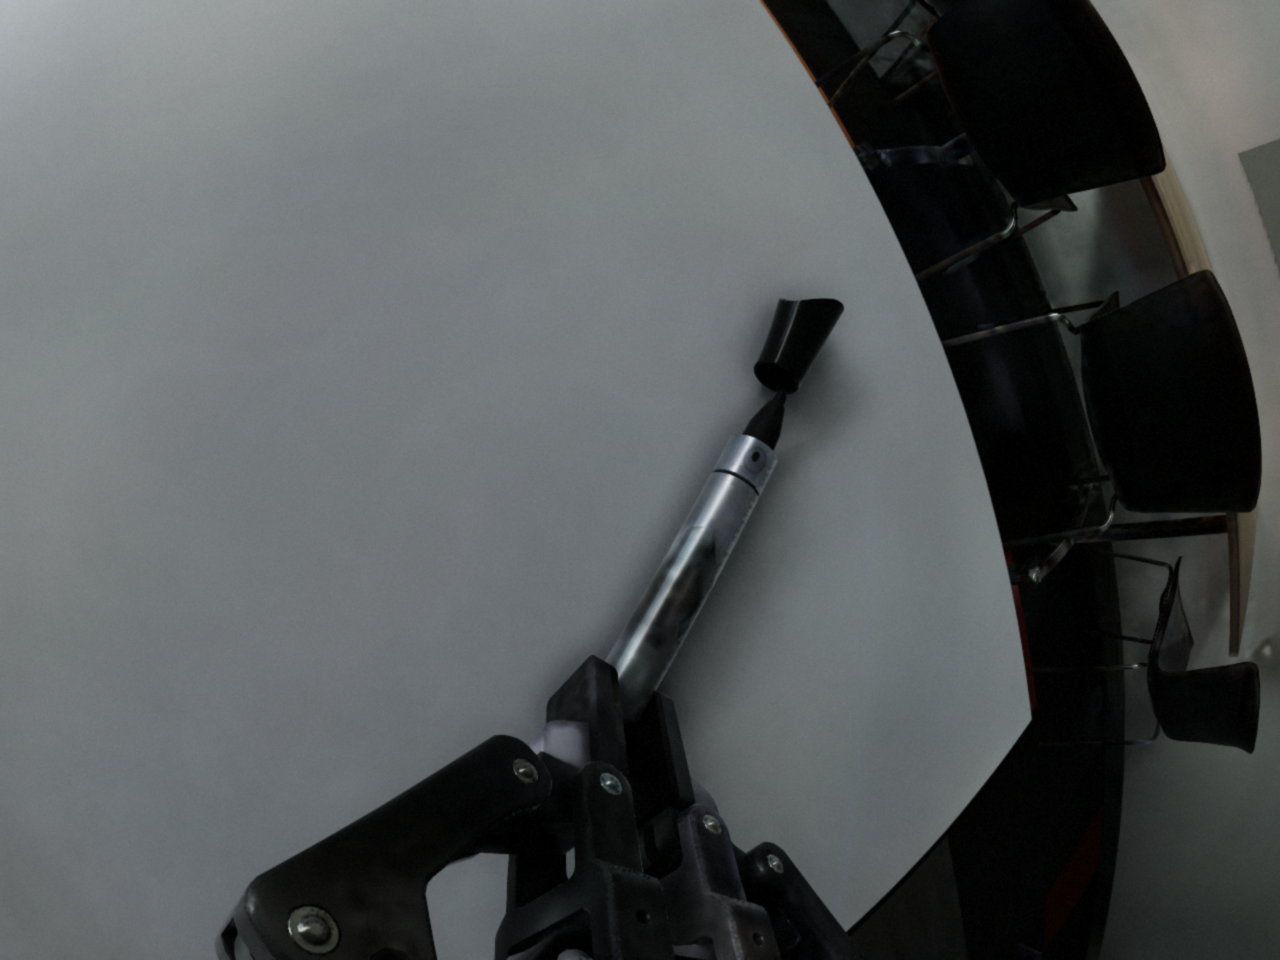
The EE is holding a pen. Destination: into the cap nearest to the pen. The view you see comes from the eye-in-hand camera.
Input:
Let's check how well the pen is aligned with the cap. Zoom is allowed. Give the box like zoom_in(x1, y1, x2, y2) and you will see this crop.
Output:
zoom_in(710, 330, 850, 470)
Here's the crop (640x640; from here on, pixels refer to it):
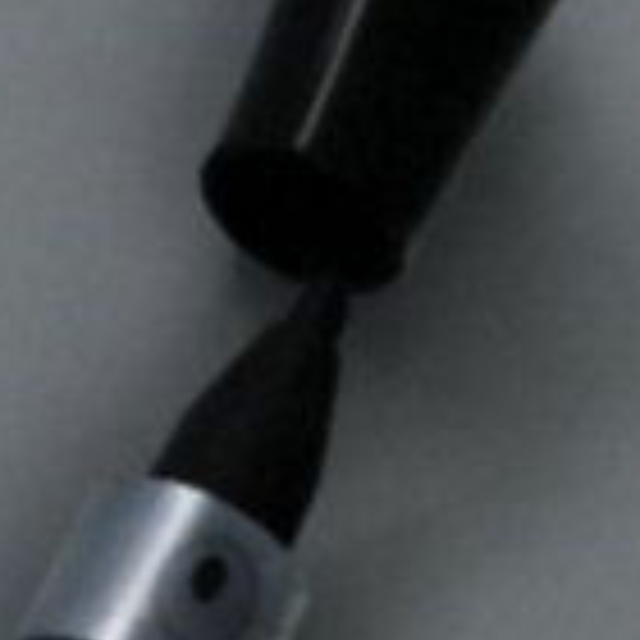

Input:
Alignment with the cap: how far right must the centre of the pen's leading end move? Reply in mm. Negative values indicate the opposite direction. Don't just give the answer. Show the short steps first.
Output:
Leading end at [338, 274], cap at [301, 218]
Gap along the axis ≈ 2.7 mm
Pushed straight in, it lands at [354, 245]
Its miss has a component of 58.9 px right
Scale that way ≈ 14.51 px/mm
Offset = 58.9 / 14.51 = 4.1 mm
Answer: -4.1

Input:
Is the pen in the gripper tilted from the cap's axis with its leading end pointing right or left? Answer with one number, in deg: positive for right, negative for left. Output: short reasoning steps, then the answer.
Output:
Leading end at [338, 274]
30 mm back along its center line: [157, 629]
If it were straight, that would be at [148, 626]
The difference has a component of 9.3 px right
At about 15.72 px/mm, that's 9.3 / 15.72 = 0.6 mm
Its rear end leans asin(0.6 / 30) = 1° that way, so its leading end points left
Answer: -1
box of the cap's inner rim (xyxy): [213, 150, 391, 284]
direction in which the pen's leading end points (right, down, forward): [0.49, -0.82, 0.31]
